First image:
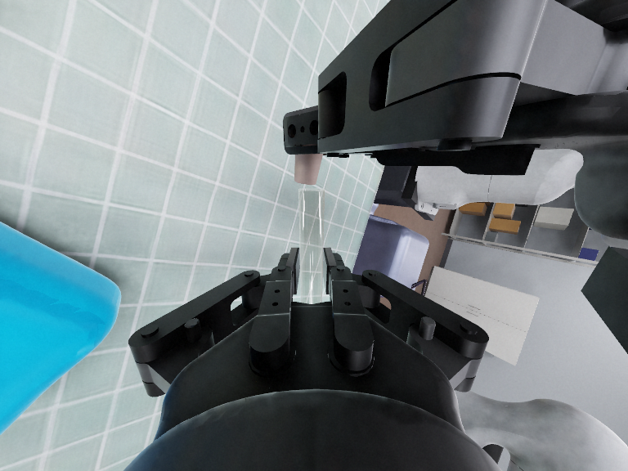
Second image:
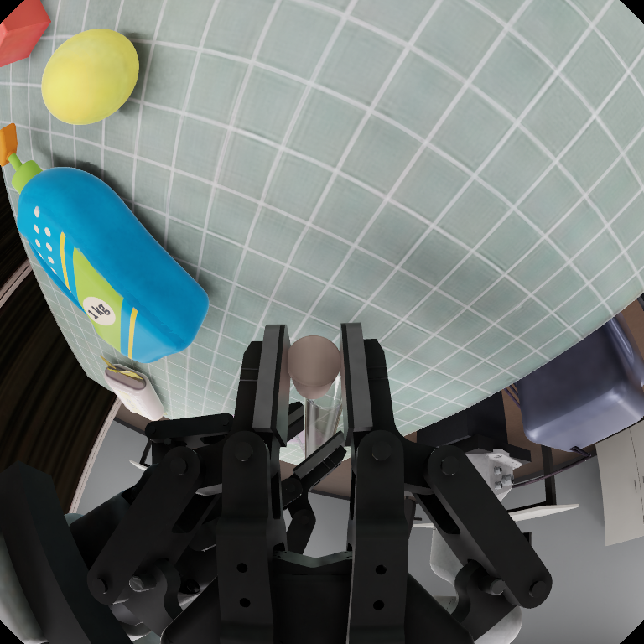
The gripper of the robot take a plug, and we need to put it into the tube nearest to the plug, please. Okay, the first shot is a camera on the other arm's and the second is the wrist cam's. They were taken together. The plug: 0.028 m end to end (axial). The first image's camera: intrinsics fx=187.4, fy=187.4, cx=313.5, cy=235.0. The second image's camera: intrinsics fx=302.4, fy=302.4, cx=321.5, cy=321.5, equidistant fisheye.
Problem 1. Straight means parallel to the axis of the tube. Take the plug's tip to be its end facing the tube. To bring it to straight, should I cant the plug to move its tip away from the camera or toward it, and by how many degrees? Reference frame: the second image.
Tip toward the camera, 11°
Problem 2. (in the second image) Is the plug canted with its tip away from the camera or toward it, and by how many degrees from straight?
Tip away from the camera, 11°
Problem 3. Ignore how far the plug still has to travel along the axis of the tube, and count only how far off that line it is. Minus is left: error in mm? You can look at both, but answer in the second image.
-6 mm
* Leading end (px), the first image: (305, 182)
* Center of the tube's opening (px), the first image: (311, 189)
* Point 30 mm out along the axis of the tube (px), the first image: (311, 143)
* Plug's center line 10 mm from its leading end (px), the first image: (307, 167)
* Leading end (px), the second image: (312, 382)
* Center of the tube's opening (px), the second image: (325, 389)
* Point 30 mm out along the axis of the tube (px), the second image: (330, 351)
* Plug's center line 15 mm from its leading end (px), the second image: (313, 371)
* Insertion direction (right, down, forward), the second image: [-0.05, 0.64, 0.77]
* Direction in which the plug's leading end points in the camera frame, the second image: [-0.05, 0.47, 0.88]
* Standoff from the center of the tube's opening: 4 mm
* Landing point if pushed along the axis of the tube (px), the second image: (312, 387)
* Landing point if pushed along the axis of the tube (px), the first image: (305, 189)
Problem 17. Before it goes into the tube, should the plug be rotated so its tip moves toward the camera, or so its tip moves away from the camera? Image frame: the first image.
It should be rotated so its tip moves toward the camera.
